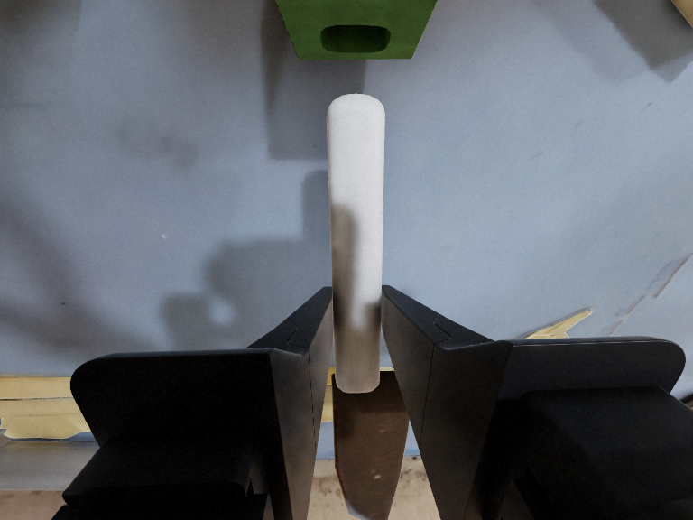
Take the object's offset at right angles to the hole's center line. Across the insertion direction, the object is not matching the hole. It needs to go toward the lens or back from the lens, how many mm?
Toward the lens, 8.0 mm.
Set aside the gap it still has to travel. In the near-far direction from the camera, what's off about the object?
It's too far from the camera.
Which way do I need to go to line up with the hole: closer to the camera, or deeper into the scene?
Closer to the camera.
